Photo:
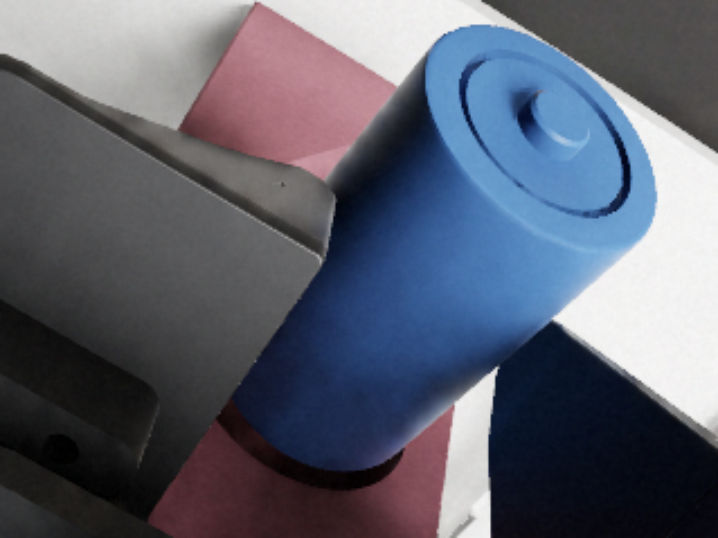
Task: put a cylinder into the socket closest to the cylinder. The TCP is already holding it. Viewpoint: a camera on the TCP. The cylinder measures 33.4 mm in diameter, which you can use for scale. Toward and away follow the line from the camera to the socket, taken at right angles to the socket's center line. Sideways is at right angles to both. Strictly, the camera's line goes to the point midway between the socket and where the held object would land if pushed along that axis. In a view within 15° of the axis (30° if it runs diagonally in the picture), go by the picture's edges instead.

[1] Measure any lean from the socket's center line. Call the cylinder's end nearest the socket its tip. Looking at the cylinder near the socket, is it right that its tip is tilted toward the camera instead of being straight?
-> No
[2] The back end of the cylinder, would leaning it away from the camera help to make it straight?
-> Yes
